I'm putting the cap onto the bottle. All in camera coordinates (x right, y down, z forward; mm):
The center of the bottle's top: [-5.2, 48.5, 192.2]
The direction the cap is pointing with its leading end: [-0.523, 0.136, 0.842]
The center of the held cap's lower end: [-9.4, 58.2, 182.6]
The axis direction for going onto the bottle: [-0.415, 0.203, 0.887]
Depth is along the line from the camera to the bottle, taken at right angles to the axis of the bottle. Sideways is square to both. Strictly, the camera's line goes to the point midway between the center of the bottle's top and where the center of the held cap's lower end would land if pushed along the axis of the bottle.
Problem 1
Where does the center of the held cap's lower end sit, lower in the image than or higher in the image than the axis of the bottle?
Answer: Lower
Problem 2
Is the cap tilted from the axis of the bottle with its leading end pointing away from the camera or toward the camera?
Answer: Toward
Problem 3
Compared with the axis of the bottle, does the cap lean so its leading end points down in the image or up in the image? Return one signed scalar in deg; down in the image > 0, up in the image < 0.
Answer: -2
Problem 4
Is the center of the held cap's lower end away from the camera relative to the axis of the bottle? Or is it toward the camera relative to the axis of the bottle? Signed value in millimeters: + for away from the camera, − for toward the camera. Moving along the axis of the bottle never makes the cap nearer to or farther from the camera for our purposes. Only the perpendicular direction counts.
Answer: -5
